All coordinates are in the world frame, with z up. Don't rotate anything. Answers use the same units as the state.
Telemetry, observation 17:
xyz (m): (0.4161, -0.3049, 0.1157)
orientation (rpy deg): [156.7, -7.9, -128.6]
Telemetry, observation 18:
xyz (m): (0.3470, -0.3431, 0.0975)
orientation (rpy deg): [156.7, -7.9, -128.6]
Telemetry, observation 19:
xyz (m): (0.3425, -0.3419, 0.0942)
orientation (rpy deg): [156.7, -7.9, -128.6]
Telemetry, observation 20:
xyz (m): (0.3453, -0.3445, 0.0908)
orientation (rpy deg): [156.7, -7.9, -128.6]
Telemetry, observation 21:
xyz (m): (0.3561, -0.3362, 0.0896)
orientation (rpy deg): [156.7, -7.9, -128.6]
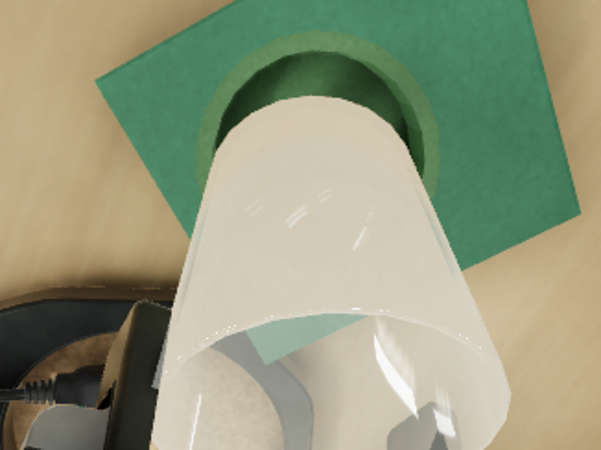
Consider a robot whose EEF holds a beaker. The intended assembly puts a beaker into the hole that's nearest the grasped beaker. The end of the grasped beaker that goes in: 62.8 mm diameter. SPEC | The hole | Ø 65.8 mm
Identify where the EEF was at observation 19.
(0.3425, -0.3419, 0.0942)

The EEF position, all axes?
(0.3561, -0.3362, 0.0896)

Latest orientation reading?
[156.7, -7.9, -128.6]
